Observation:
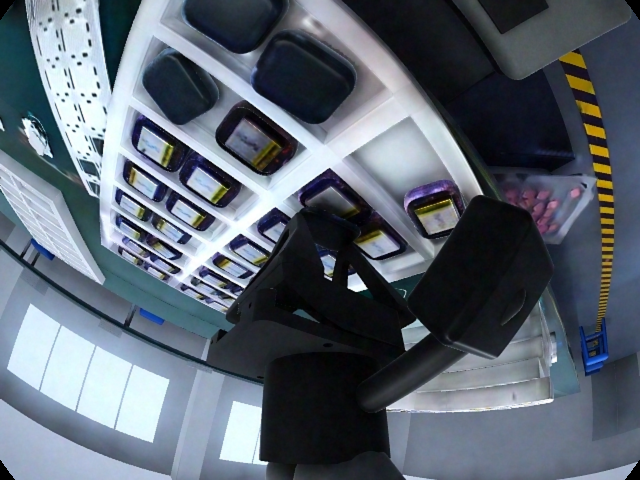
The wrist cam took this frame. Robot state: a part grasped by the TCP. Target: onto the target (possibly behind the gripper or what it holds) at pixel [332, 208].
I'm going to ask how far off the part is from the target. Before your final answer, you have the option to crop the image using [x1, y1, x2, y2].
[270, 140, 400, 270]
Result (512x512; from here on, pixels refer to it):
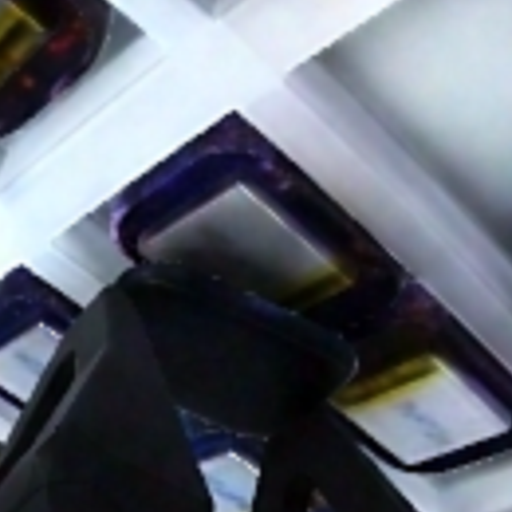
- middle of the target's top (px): [245, 268]
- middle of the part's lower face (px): [215, 352]
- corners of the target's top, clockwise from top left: [131, 252], [240, 182], [359, 286], [248, 342]
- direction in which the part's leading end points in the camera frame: [0.18, -0.82, 0.55]
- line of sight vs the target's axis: 48 degrees
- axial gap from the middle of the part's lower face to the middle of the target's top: 4.5 mm
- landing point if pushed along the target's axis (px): [219, 334]
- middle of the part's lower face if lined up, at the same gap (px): [241, 288]
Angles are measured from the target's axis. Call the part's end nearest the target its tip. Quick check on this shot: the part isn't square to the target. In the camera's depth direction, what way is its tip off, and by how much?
Toward the camera, 2°
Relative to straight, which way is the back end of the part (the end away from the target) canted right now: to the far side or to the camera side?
Far side
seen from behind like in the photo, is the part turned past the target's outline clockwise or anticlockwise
anticlockwise
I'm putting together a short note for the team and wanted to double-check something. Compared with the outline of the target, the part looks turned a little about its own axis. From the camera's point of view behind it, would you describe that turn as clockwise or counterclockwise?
Counterclockwise
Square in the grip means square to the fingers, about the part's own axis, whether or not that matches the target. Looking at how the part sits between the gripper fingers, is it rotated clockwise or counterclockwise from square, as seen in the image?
Counterclockwise
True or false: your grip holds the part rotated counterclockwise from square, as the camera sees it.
True
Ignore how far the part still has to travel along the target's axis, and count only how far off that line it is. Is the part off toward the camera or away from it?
away
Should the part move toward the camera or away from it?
toward
